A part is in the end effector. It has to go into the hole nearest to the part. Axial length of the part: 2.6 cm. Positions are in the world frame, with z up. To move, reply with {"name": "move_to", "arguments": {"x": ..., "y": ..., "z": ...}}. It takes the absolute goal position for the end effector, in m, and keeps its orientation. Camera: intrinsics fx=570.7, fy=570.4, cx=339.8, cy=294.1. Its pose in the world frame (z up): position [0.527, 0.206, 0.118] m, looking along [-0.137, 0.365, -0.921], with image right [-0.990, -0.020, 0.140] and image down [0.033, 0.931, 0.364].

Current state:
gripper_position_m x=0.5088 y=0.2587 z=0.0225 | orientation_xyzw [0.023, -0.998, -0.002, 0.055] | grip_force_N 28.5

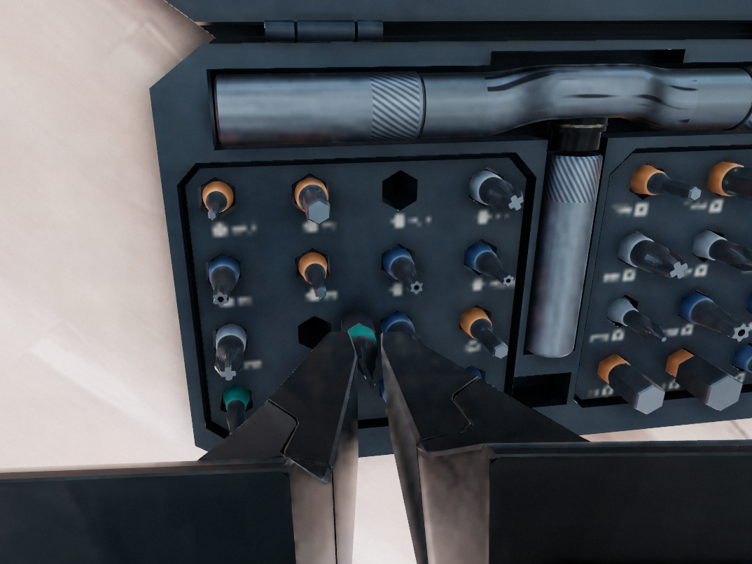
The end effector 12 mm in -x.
{"name": "move_to", "arguments": {"x": 0.4968, "y": 0.2587, "z": 0.0225}}
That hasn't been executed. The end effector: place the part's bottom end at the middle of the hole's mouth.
{"name": "move_to", "arguments": {"x": 0.5174, "y": 0.2610, "z": 0.0209}}
